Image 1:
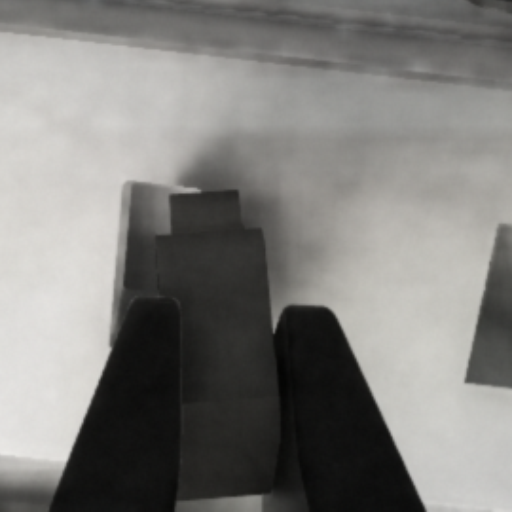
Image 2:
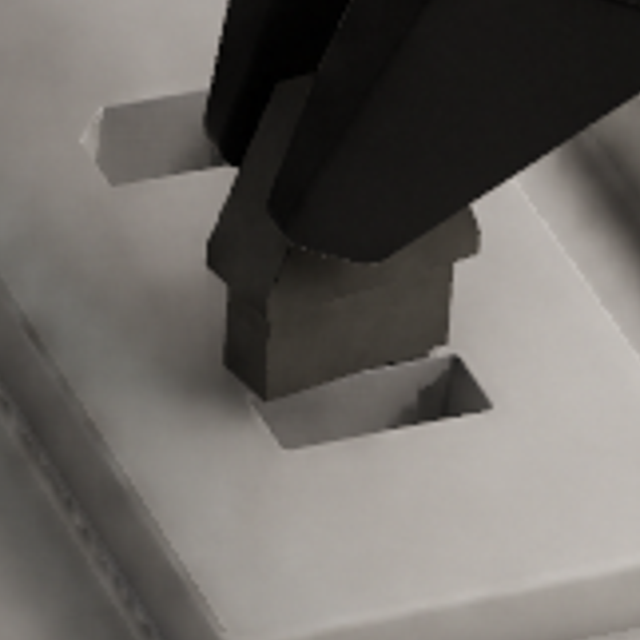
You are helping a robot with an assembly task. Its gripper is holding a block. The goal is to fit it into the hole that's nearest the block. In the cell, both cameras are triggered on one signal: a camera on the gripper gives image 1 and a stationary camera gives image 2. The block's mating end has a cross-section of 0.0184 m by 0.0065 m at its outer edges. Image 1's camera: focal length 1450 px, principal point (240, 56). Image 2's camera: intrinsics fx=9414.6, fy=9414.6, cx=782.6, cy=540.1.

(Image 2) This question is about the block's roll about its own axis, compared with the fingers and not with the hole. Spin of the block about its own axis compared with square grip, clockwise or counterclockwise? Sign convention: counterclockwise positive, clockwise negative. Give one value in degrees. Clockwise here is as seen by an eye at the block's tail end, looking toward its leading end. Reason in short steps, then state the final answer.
Across its leading end, its midline runs from (243, 383) to (427, 325)
Square in the fingers, that would run from (235, 374) to (435, 333)
So it's rolled about 9° counterclockwise
So: 9

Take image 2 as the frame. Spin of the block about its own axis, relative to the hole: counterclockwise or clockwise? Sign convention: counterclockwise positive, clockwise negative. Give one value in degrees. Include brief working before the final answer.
Across its leading end, its midline runs from (243, 383) to (427, 325)
Matched to the hole, that would run from (235, 375) to (434, 333)
So it's rolled about 8° counterclockwise
So: 8

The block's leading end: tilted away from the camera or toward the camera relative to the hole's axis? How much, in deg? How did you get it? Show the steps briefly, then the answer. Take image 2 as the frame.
If it were straight, the block would be seen about 51° from end-on
It's seen about 56° from end-on
Its tail end leans 56 - 51 = 5° away from the camera, so its leading end points toward the camera
So: 5 deg toward

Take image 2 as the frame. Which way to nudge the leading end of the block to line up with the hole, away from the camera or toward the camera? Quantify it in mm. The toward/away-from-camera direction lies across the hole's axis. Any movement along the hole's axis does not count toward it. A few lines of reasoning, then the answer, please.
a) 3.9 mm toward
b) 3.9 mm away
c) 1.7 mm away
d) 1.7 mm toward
Image 2: leading end at (335, 354), hole at (371, 400)
Image 1: leading end at (207, 275), hole at (154, 271)
Let g be the gap along the axis, d the offset away from image 2's camera, and s the offset to the right in image 2
s ≈ -3.6 mm
In image 2 it looks 3.3 mm out along the axis: 0.77 g + 0.64 d = 3.3
In image 1 it looks 5.1 mm across the axis (right is positive): 0.89 d - 0.46 s = 5.1
Solving: g = 1.1 mm, d = 3.9 mm
So: a

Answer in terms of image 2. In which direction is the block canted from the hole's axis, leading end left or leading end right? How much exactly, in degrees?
5 deg right

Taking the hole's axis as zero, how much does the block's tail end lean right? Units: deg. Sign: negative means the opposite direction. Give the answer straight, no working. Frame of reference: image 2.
-5
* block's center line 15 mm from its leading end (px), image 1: (217, 368)
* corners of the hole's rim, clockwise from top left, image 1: (123, 180), (202, 189), (184, 358), (108, 349)
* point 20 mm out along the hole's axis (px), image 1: (131, 401)
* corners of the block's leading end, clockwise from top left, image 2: (222, 364), (405, 306), (448, 344), (264, 403)
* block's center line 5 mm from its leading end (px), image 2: (339, 304)
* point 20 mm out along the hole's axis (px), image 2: (403, 216)
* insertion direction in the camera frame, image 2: [-0.16, 0.75, 0.64]
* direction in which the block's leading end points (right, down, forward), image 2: [-0.09, 0.82, 0.57]
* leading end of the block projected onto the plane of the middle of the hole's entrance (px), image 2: (334, 363)
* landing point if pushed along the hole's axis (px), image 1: (208, 269)
